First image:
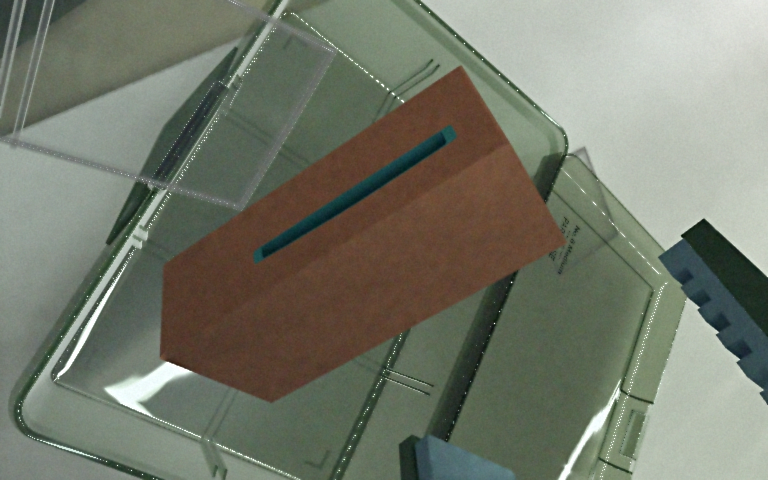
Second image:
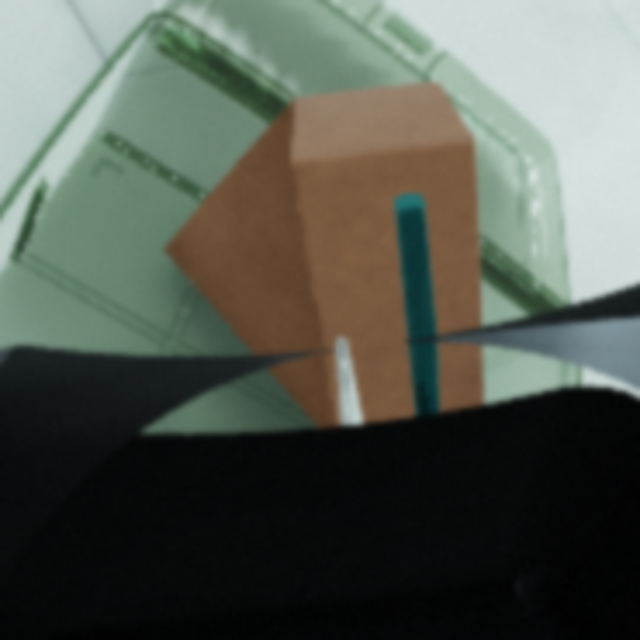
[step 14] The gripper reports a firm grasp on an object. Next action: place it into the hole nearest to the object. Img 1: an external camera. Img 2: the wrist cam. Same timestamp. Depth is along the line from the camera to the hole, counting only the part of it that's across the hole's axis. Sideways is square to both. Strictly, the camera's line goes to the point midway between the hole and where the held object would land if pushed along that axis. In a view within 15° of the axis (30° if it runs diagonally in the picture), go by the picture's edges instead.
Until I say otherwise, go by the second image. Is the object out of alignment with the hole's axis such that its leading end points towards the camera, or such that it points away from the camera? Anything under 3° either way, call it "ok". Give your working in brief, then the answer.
Leading end at [355, 412]
10 mm back along its center line: [361, 462]
If it were straight, that would be at [358, 447]
The difference has a component of 18.0 px away from the camera
At about 4.36 px/mm, that's 18.0 / 4.36 = 4.1 mm
Its rear end leans asin(4.1 / 10) = 24° that way, so its leading end points towards the camera
So: Towards
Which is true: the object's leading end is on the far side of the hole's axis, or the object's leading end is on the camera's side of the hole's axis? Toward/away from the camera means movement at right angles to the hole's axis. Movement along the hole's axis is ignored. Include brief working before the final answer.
The second image: leading end at [355, 412], hole at [422, 335]
The first image: leading end at [285, 138], hole at [348, 199]
Let g be the gap along the axis, d the offset away from the second image's camera, and s the offset to the right in the second image
s ≈ -14.7 mm
In the second image it looks 10.8 mm out along the axis: 0.54 g + 0.84 d + 0.08 s = 10.8
In the first image it looks 21.0 mm out along the axis: 0.76 g + 0.21 d - 0.61 s = 21.0
Solving: g = 14.5 mm, d = 5.0 mm
So: Far side
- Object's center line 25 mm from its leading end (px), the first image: [179, 100]
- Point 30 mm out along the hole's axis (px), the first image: [264, 119]
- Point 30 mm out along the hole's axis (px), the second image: [445, 432]
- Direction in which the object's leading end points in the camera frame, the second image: [-0.13, -0.90, 0.41]
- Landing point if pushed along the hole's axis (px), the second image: [351, 368]
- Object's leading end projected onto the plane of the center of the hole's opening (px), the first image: [320, 172]
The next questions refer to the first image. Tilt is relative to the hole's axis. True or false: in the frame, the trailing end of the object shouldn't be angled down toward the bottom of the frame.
True
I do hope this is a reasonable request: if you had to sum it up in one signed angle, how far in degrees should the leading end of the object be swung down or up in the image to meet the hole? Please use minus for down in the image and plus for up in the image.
-23°
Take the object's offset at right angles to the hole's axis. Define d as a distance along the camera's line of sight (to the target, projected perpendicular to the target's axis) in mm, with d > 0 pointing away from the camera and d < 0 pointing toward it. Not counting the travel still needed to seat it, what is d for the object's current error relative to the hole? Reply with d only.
15.5
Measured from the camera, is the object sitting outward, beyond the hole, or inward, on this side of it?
Outward
